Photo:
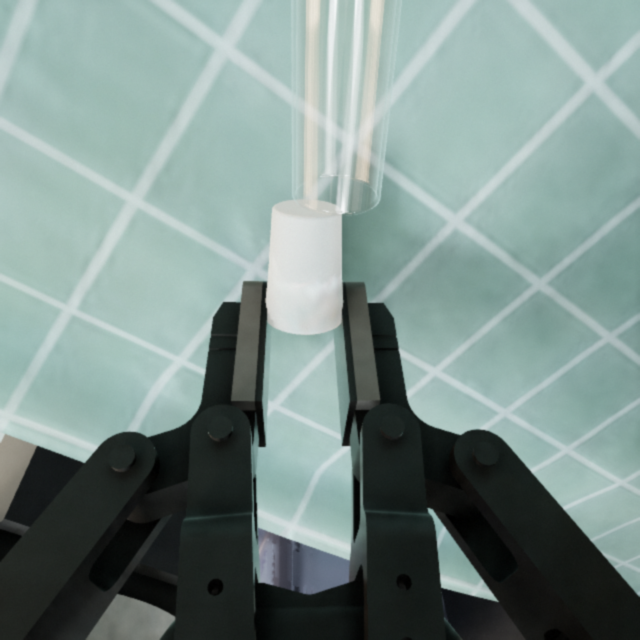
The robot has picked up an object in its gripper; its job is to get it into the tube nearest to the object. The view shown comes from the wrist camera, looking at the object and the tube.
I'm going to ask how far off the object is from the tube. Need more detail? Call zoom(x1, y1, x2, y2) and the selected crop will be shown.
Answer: zoom(190, 130, 430, 370)
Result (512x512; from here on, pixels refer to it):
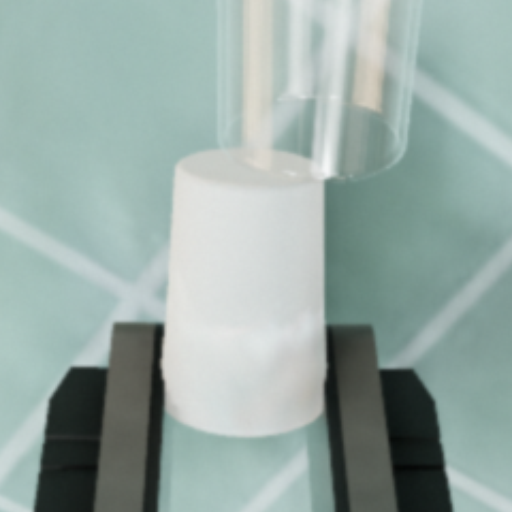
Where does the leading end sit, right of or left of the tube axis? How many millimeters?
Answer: left, 6 mm
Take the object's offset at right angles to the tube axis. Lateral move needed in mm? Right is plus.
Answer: 6 mm
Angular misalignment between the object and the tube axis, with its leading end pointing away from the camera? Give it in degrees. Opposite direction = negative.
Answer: 12.4
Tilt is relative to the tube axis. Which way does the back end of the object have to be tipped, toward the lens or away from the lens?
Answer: Away from the lens
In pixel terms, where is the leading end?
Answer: (249, 164)
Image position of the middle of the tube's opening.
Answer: (311, 139)
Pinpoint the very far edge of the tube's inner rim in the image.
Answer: (311, 102)
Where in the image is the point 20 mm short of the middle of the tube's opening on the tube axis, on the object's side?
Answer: (303, 297)
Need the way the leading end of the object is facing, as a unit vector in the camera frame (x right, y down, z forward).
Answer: [0.04, -0.89, -0.45]
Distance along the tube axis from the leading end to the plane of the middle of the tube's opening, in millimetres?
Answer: 3 mm
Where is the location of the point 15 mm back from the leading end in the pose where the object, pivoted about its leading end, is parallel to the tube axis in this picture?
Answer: (247, 282)
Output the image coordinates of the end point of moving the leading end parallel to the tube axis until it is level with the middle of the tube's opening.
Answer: (250, 137)
